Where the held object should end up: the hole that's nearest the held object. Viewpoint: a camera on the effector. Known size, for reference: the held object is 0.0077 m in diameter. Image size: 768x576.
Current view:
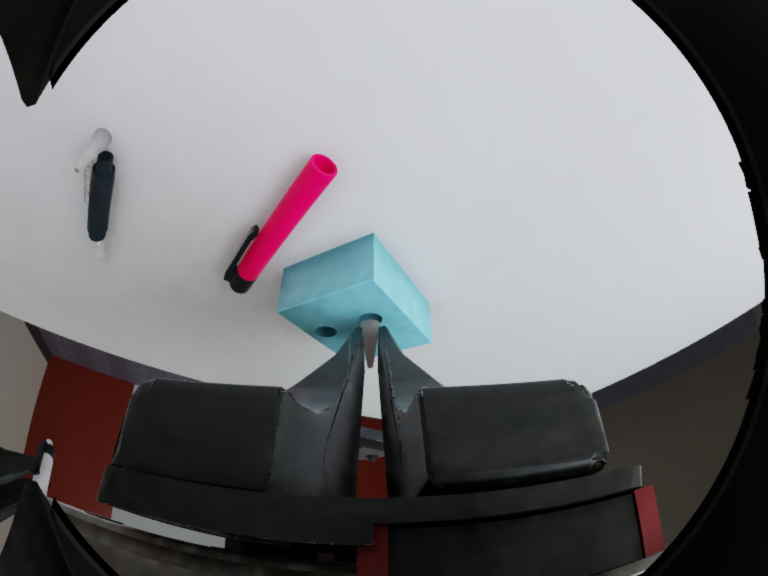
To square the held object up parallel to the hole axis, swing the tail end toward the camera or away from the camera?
toward
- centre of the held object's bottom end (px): (370, 323)
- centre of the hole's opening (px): (370, 319)
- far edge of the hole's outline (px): (370, 325)
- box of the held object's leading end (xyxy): [360, 319, 379, 327]
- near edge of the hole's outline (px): (370, 313)
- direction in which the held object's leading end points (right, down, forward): [-0.02, -0.87, 0.49]
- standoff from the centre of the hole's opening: 1.9 mm
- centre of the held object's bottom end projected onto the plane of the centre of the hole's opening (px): (370, 319)
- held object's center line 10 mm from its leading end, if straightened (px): (370, 345)
